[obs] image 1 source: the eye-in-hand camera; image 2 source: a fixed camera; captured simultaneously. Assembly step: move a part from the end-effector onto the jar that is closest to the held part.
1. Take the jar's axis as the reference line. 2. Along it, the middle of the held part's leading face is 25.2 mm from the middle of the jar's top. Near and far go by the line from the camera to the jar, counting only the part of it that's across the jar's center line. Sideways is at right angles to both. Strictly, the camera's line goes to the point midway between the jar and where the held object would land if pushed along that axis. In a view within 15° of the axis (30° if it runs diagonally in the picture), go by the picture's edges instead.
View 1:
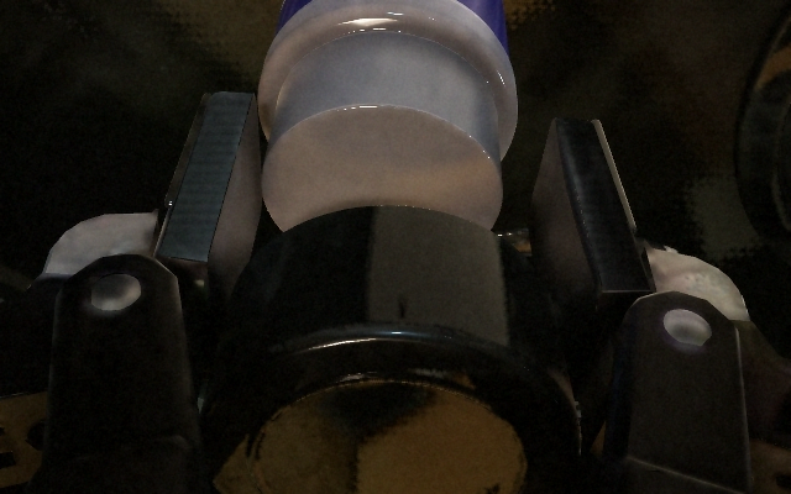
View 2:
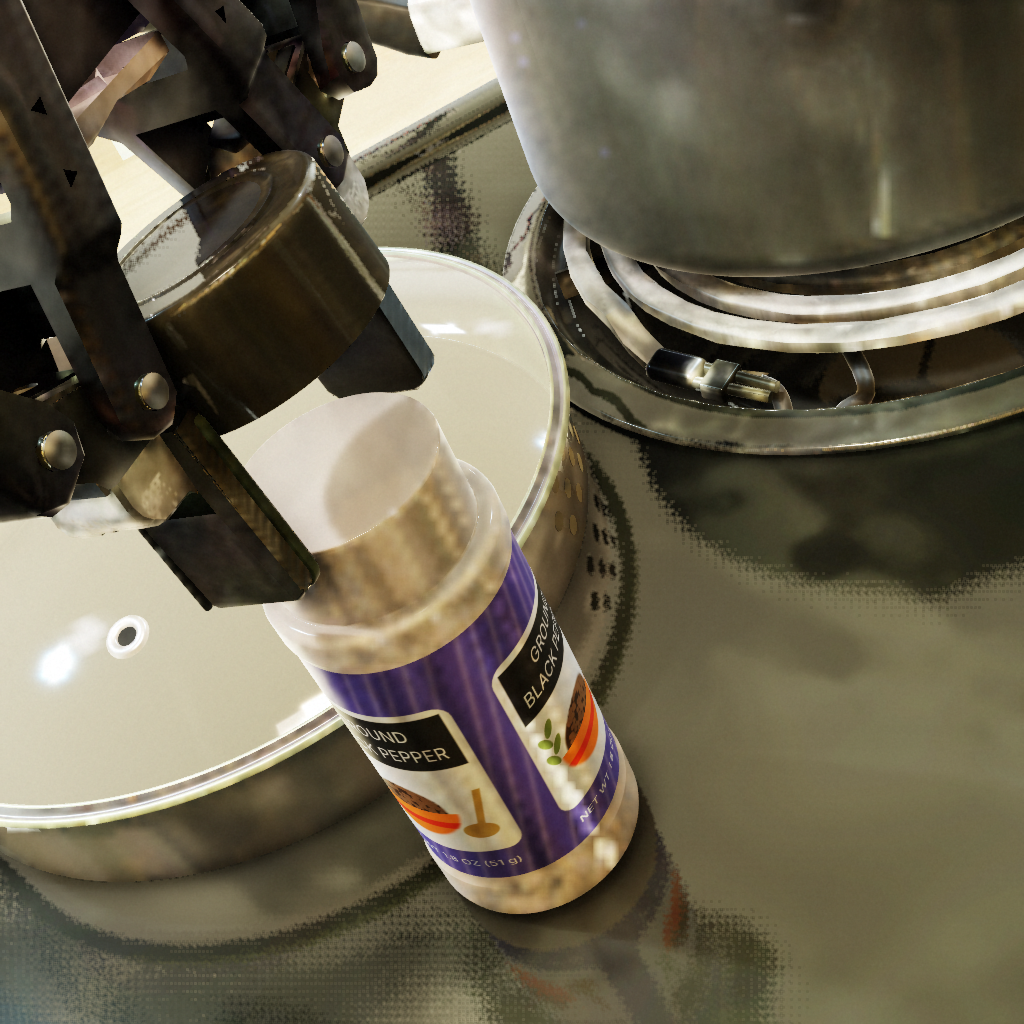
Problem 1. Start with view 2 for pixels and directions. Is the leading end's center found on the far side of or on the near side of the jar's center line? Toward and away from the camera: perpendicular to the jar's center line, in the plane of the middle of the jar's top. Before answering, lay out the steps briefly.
View 2: leading end at (271, 343), jar at (332, 468)
View 1: leading end at (391, 336), jar at (381, 201)
Let g be the gap along the axis, d the offset away from view 2's camera, and s the offset to the right in view 2
s ≈ 1.6 mm
In view 2 it looks 21.6 mm out along the axis: 0.81 g + 0.58 d = 21.6
In view 1 it looks 18.3 mm out along the axis: 0.73 g - 0.47 d + 0.49 s = 18.3
Solving: g = 25.3 mm, d = 2.0 mm
Answer: far side
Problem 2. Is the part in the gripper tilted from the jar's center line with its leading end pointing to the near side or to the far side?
near side
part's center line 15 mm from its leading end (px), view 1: (389, 426)
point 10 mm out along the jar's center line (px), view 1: (378, 250)
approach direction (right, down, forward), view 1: [0.04, -0.77, 0.63]
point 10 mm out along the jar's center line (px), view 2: (306, 425)
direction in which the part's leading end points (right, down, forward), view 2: [0.50, 0.68, 0.54]
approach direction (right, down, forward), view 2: [0.33, 0.69, 0.65]
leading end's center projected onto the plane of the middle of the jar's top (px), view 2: (337, 457)
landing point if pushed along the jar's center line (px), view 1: (397, 201)
